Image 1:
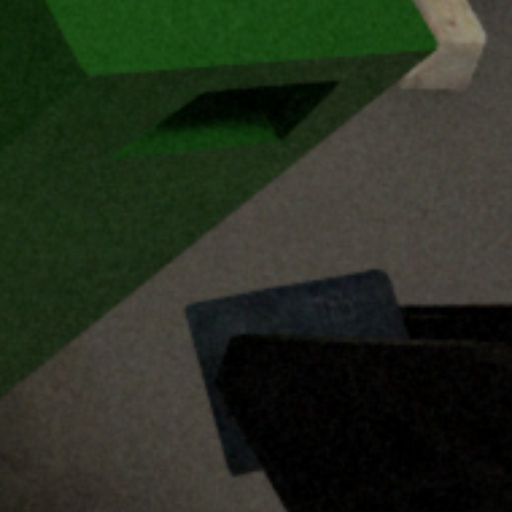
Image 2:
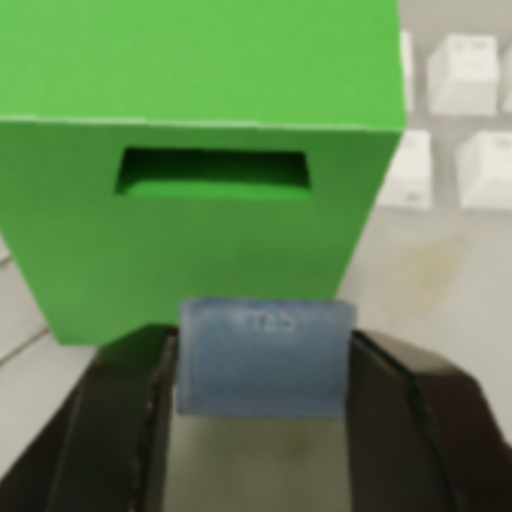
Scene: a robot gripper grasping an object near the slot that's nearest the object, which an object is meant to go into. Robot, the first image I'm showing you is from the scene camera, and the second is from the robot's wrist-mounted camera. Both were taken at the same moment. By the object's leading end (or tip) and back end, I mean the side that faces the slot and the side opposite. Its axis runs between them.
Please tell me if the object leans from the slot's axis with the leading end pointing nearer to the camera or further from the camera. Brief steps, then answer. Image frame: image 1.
If it were straight, the object would be seen about 77° from end-on
It's seen about 87° from end-on
Its back end leans 87 - 77 = 10° further from the camera, so its leading end points nearer to the camera
Final answer: nearer

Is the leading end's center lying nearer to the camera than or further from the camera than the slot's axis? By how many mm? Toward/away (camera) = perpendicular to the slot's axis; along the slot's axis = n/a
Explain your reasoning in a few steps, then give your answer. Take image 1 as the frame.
Image 1: leading end at (294, 281), slot at (235, 118)
Image 2: leading end at (269, 297), slot at (214, 174)
Let g be the gap along the axis, d the offset away from image 1's camera, and s the offset to the right in image 1
s ≈ -3.0 mm
In image 1 it looks 17.9 mm out along the axis: 0.96 g + 0.28 d = 17.9
In image 2 it looks 9.0 mm across the axis (right is positive): 0.85 d + 0.53 s = 9.0
Solving: g = 15.0 mm, d = 12.5 mm
Final answer: 12.5 mm further

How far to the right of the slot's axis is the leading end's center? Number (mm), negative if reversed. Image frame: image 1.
-3.0

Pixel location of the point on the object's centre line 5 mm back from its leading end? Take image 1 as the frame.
(306, 327)

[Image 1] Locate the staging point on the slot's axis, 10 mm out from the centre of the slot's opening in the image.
(281, 200)

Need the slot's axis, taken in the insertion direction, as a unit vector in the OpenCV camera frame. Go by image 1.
[-0.46, -0.84, 0.29]

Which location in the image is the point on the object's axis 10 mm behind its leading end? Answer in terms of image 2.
(268, 364)

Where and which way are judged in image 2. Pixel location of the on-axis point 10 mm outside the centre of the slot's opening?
(211, 235)

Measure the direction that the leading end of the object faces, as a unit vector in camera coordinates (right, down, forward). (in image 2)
[0.02, -1.00, 0.04]

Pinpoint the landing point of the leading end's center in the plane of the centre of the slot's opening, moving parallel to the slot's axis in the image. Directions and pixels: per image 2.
(270, 210)

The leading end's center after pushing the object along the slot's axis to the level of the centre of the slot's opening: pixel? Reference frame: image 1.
(226, 160)
